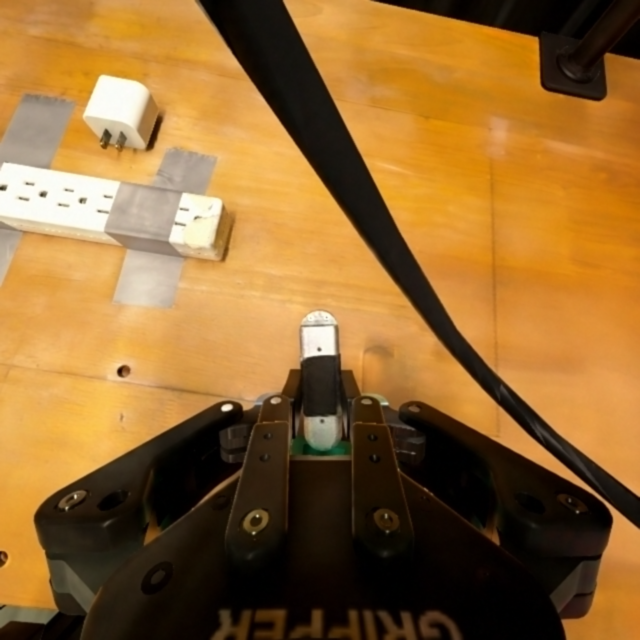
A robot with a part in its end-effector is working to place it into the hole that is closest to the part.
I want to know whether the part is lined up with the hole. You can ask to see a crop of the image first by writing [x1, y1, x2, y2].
[200, 310, 470, 580]
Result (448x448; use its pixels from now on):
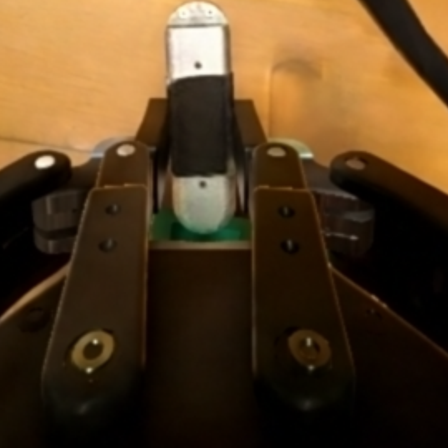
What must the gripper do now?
Swing the part's tail end 14 deg to the right and 10 deg nearer to the camera, pivoting on its leading end. Move the part 4 mm to the right and 15 mm nearer to the camera. Then guide it straight in.
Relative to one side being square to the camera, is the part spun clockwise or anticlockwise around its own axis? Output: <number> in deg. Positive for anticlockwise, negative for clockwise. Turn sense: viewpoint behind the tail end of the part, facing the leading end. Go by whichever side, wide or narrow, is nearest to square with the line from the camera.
-1
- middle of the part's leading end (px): (205, 217)
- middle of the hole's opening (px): (207, 258)
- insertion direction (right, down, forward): [-0.17, 0.92, 0.35]
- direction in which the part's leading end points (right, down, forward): [0.04, 0.99, 0.14]
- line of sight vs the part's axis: 56 deg
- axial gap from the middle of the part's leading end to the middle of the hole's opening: 4 mm
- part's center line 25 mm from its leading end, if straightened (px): (216, 167)
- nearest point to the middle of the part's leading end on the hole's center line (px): (208, 251)
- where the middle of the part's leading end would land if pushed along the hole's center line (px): (203, 224)
